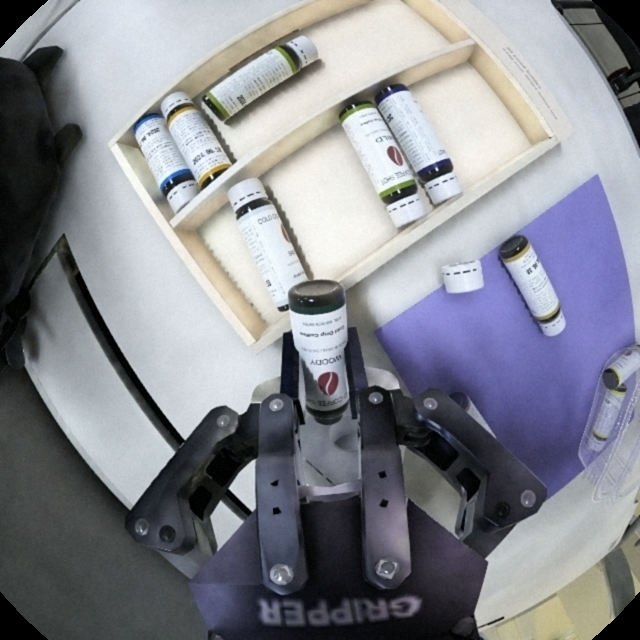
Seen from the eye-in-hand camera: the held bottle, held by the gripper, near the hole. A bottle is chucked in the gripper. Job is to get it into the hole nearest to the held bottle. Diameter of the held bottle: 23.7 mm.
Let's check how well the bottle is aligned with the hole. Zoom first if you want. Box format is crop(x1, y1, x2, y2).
crop(240, 280, 470, 510)
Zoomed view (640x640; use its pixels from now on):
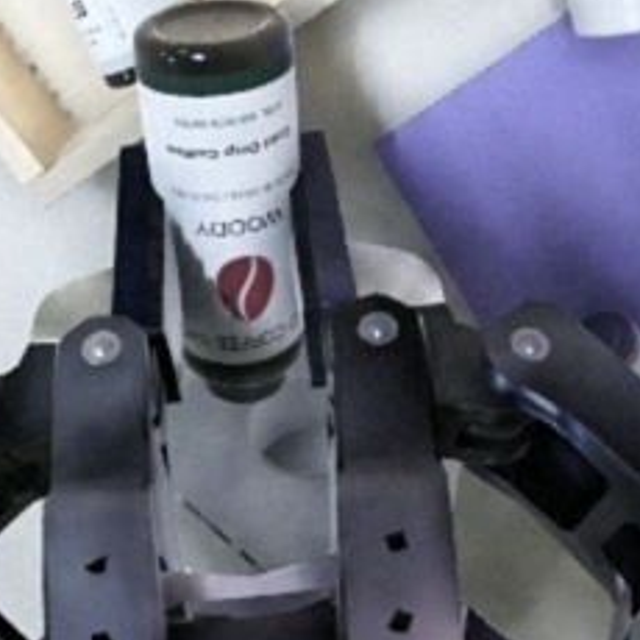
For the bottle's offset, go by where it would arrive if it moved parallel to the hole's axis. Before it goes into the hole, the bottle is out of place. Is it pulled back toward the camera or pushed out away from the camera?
Pushed out
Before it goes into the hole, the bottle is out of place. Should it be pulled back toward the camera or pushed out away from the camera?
Pulled back
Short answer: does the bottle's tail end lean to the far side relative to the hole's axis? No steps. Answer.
yes
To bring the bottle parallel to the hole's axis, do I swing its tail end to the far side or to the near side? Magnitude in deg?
3° to the near side
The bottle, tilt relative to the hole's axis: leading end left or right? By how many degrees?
1° left
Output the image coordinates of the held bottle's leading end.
[245, 373]
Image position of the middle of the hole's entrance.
[310, 424]
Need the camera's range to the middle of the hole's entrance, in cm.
16.3 cm
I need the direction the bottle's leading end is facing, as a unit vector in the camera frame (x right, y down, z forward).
[0.09, 0.90, 0.43]
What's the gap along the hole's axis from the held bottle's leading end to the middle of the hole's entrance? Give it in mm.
13 mm
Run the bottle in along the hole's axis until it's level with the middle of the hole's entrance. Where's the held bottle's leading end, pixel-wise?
[250, 416]
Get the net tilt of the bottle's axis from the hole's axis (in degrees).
3
